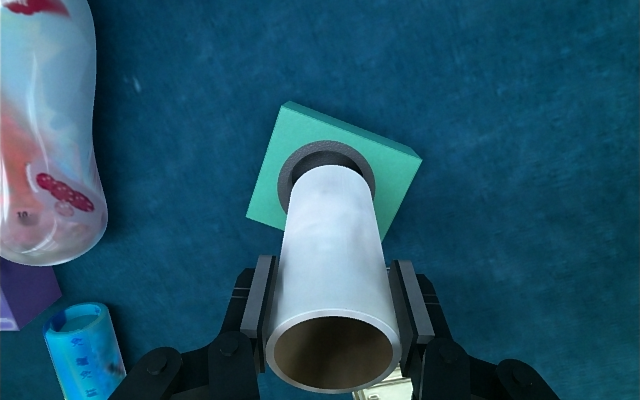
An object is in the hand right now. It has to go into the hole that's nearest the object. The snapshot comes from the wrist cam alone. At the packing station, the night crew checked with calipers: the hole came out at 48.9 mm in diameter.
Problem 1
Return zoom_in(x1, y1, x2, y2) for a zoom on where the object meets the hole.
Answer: zoom_in(160, 90, 460, 390)
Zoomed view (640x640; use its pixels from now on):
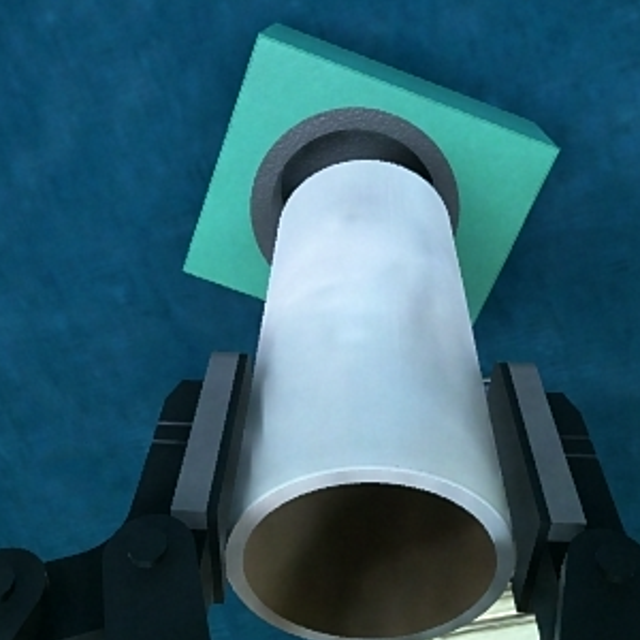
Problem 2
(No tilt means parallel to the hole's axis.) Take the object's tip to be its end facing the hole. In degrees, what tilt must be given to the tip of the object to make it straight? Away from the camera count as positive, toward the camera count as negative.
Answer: +12°
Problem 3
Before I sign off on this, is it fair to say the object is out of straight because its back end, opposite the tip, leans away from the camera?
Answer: Yes
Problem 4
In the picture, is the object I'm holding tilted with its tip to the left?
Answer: Yes
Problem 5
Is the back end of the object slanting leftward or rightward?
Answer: It slants rightward.
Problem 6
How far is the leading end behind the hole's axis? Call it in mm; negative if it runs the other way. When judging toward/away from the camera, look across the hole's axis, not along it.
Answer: +1.2
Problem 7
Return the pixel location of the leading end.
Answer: [364, 238]
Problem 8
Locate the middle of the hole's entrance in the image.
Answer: [354, 212]
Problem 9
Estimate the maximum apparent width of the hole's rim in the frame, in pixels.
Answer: 168
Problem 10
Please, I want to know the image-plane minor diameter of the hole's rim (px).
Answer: 160
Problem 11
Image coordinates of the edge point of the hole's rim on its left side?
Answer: [269, 206]
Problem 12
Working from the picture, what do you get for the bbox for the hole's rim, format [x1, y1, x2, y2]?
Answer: [271, 129, 438, 289]
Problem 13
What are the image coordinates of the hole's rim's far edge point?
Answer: [349, 289]
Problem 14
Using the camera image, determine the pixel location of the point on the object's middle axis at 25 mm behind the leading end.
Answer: [365, 294]
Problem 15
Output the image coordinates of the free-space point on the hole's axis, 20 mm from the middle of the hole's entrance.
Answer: [351, 236]
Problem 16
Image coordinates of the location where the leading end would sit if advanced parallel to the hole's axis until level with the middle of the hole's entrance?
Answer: [365, 217]
